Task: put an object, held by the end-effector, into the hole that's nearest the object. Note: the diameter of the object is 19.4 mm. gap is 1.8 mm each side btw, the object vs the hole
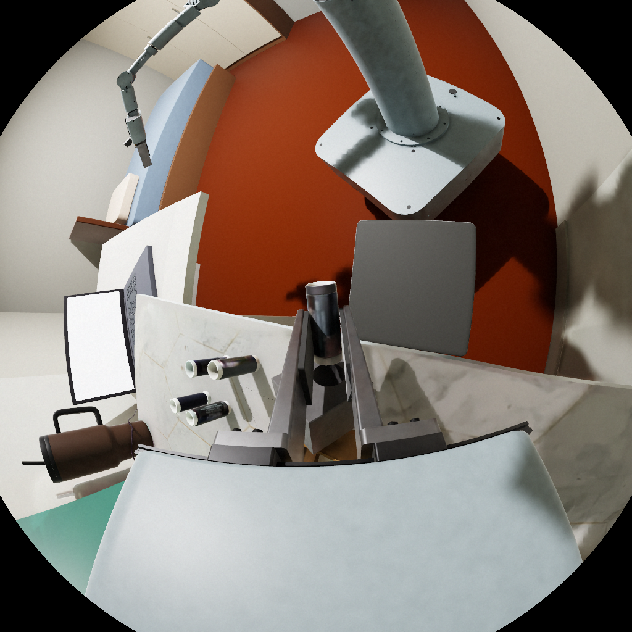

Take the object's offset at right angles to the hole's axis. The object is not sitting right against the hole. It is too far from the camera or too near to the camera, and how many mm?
Too far from the camera, by 3 mm.
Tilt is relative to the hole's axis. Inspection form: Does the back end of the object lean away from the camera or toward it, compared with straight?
The back end leans 16° away from the camera.
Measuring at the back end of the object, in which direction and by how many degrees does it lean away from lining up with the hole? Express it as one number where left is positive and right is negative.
+3°
